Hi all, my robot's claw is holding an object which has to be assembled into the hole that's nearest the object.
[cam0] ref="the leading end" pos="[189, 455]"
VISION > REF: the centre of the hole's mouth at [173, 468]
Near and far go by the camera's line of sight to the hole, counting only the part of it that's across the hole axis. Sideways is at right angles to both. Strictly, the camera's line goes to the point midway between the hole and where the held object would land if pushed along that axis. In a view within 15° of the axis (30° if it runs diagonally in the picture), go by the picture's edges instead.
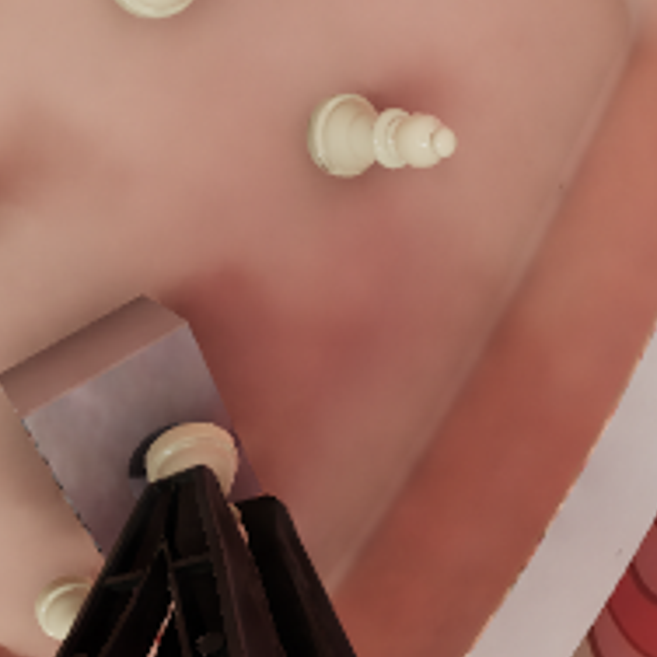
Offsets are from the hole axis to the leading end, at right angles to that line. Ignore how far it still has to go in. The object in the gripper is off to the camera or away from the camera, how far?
To the camera, 3.3 mm.

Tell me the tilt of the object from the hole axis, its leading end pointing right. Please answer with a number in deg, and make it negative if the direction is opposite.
20.3

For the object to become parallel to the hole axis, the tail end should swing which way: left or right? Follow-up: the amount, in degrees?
Right, 20.3°

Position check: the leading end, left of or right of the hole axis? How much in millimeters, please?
Right, 3.5 mm
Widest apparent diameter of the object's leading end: 91 px
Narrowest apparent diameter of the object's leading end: 62 px
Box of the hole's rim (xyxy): [127, 423, 217, 510]
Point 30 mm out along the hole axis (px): [256, 551]
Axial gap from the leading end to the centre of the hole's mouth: 5.4 mm
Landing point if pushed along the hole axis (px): [176, 443]
